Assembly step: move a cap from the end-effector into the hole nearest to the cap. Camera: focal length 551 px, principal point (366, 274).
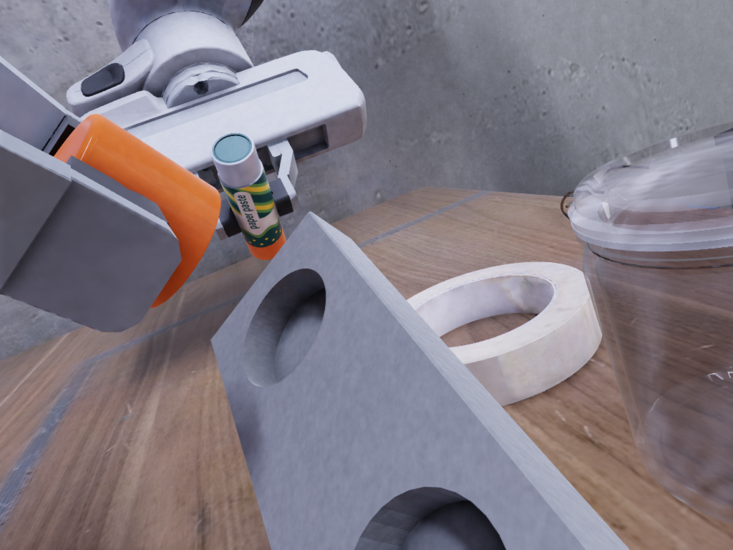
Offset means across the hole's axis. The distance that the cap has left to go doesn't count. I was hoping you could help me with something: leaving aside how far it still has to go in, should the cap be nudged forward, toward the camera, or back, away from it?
back
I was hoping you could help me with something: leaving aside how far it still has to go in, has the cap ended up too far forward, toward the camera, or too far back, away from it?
forward
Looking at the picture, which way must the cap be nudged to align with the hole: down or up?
Down
